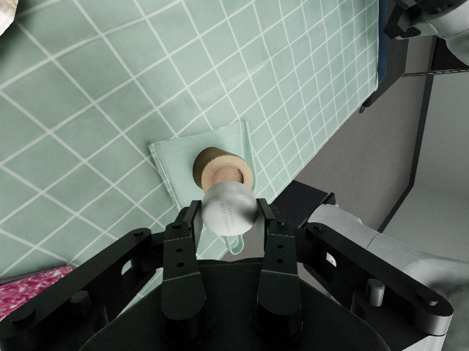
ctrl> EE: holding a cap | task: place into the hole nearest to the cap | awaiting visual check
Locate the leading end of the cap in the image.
(229, 203)
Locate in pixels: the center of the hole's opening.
(227, 180)
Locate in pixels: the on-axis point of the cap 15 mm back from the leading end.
(229, 216)
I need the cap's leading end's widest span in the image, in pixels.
54 px
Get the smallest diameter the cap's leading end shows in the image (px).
42 px
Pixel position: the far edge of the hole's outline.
(230, 195)
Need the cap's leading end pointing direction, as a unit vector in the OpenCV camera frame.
[-0.04, -0.52, 0.86]
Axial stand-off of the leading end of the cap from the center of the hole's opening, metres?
Hard to tell from this far: probably 0.0870 to 0.1140 m. A closer look would help.
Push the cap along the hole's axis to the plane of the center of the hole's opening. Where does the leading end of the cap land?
(222, 170)
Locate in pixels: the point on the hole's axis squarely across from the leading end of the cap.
(237, 219)
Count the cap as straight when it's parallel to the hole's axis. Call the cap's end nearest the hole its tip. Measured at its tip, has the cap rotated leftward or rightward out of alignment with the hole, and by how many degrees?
Rightward, 7°
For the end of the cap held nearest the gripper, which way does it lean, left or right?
left
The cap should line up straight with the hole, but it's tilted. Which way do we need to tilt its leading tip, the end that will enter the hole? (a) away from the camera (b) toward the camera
a
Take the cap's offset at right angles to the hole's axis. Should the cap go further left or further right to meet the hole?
right
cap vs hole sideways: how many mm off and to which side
3.2 mm, left
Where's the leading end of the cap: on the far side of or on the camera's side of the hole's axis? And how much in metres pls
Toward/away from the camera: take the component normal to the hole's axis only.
camera's side, 0.0153 m
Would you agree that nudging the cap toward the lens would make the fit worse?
Yes
